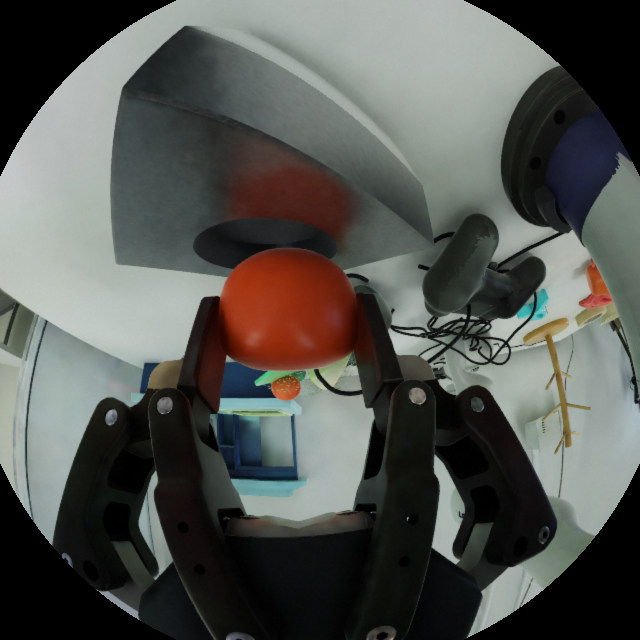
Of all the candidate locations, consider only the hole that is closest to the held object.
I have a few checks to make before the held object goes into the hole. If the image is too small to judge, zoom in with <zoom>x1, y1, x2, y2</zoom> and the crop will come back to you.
<zoom>130, 130, 450, 450</zoom>
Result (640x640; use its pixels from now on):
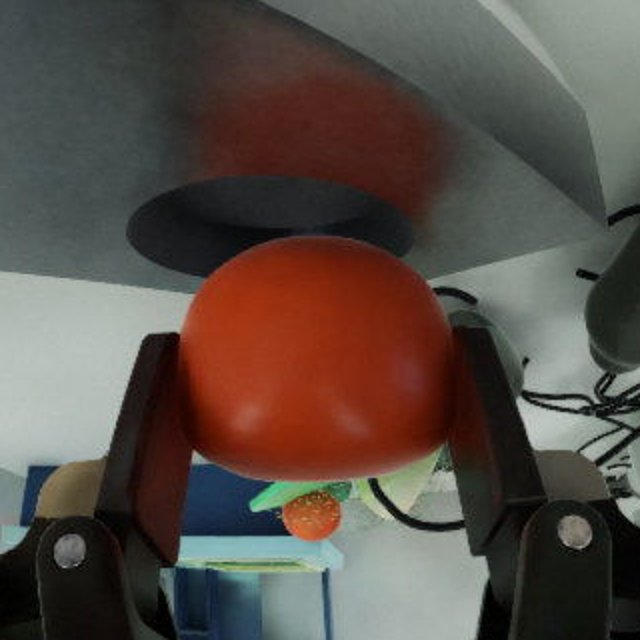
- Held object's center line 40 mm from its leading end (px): (317, 453)
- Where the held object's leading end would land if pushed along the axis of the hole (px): (314, 257)
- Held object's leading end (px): (314, 260)
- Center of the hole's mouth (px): (270, 244)
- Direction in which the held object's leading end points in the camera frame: [-0.03, -1.00, 0.07]
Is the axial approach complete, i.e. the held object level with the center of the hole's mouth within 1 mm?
Yes
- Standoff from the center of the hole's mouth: 0.7 mm
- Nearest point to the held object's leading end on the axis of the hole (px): (270, 247)
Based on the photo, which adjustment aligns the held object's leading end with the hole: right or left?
Left
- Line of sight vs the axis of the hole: 69.1°
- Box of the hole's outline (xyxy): [126, 175, 415, 283]
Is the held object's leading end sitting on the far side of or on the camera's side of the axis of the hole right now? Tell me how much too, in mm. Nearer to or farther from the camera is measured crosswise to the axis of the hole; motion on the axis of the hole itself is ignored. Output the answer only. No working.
Far side, 7.9 mm
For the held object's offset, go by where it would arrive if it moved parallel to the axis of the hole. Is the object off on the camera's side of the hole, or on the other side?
the other side
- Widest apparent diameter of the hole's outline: 290 px
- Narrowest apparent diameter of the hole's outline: 108 px
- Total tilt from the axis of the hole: 0.8°
